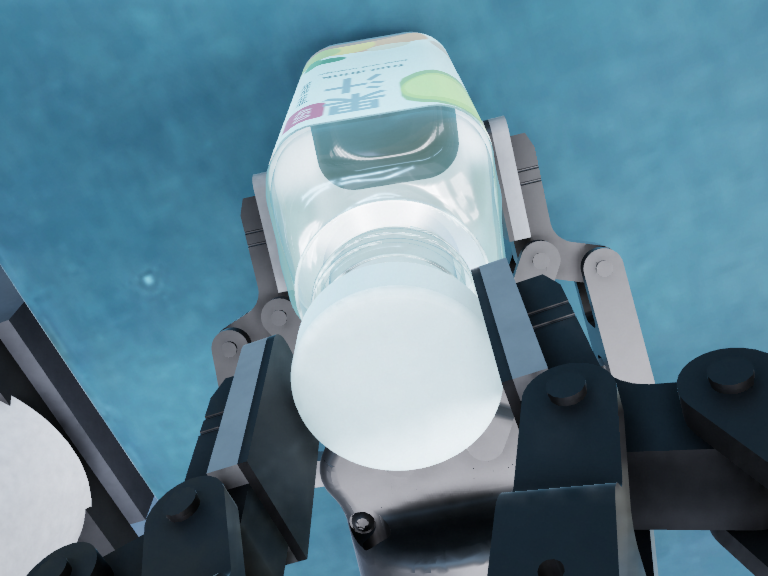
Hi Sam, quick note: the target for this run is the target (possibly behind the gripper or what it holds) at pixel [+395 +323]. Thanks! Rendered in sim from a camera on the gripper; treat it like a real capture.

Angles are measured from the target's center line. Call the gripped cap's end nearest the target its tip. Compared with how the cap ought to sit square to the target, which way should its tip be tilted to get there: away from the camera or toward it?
Toward it
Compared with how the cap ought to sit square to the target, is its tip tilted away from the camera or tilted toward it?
Away from the camera
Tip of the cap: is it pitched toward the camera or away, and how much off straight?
Away, 4°
